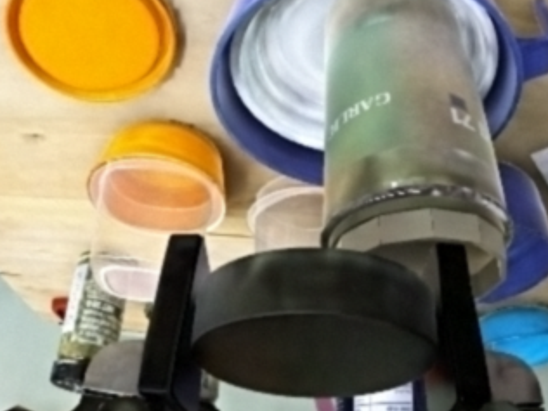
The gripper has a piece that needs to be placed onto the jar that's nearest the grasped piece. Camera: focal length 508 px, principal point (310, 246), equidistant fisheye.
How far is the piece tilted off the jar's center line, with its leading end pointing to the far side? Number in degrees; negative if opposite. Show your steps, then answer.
If it were straight, the piece would be seen about 68° from end-on
It's seen about 65° from end-on
Its back end leans 68 - 65 = 3° to the near side, so its leading end points to the far side
=> +3

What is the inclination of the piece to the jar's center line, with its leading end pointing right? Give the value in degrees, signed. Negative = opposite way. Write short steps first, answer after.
Leading end at (315, 310)
10 mm back along its center line: (314, 354)
If it were straight, that would be at (314, 356)
The difference has a component of 0.5 px right
At about 4.91 px/mm, that's 0.5 / 4.91 = 0.1 mm
Its back end leans asin(0.1 / 10) = 1° that way, so its leading end points left
=> -1

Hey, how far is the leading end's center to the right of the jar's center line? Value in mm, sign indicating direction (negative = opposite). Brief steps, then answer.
Leading end at (315, 310), jar at (420, 282)
Gap along the axis ≈ 12.4 mm
Pushed straight on, it lands at (316, 258)
Its miss has a component of 103.2 px left
Scale that way ≈ 4.3 px/mm
Offset = 103.2 / 4.3 = 24.0 mm
=> -24.0

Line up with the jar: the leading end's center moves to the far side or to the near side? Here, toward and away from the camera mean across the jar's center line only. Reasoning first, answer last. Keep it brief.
Leading end at (315, 310), jar at (420, 282)
Gap along the axis ≈ 12.4 mm
Pushed straight on, it lands at (316, 258)
Its miss has a component of 27.7 px to the near side
Scale that way ≈ 1.89 px/mm
Offset = 27.7 / 1.89 = 14.7 mm
=> Far side
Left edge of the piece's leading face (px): (202, 313)
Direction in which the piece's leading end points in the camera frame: [0.02, -0.84, 0.54]
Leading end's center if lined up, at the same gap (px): (423, 329)
